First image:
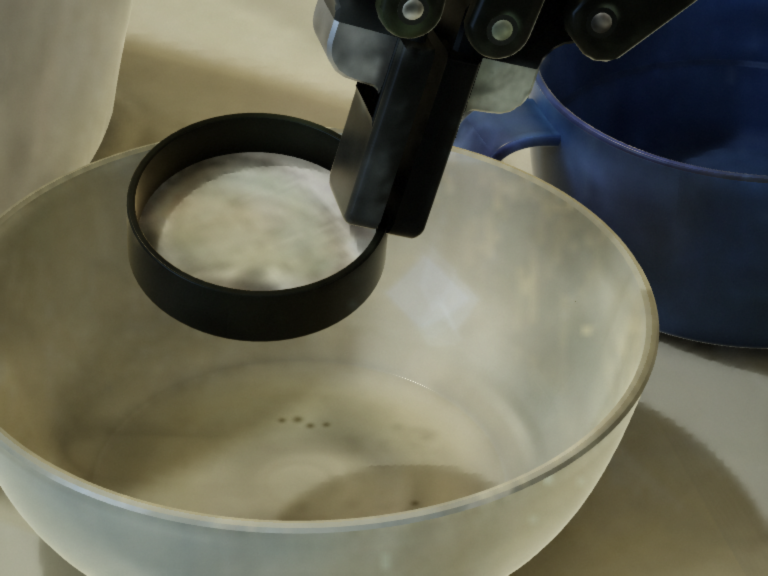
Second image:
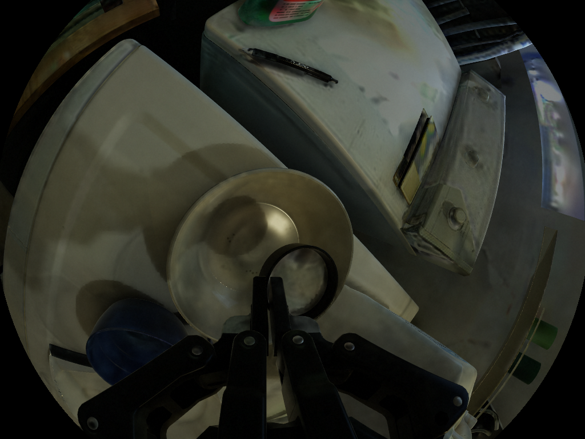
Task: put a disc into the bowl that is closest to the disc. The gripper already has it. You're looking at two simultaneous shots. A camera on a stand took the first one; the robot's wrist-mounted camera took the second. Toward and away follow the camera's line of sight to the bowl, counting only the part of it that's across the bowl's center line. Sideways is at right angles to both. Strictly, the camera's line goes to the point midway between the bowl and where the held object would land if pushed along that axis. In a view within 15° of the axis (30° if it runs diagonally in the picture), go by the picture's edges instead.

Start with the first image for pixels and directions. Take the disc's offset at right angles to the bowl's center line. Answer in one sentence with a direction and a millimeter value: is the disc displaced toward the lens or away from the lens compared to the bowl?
It is displaced 2.5 mm toward the lens.
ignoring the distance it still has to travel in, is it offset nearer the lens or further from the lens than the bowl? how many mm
nearer the lens, 2.5 mm
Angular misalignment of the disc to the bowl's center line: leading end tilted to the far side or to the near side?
Far side
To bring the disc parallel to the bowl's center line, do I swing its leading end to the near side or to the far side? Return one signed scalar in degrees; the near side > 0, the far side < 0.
12.9
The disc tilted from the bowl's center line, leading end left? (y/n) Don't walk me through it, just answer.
Yes
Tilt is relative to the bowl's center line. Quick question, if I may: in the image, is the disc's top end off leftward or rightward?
It is off 1.6° rightward.
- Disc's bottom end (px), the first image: [257, 248]
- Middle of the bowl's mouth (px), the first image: [299, 302]
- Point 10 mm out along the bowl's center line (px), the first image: [300, 259]
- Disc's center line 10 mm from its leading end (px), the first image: [258, 211]
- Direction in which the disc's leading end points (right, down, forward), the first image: [-0.06, 0.69, 0.72]
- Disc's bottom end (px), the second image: [294, 281]
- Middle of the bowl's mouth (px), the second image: [274, 275]
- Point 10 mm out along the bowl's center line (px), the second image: [279, 282]
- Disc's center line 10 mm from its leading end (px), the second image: [302, 285]
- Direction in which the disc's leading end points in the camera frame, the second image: [-0.44, -0.01, 0.90]
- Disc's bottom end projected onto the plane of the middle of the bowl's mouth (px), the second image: [285, 271]
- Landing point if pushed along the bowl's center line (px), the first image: [257, 309]
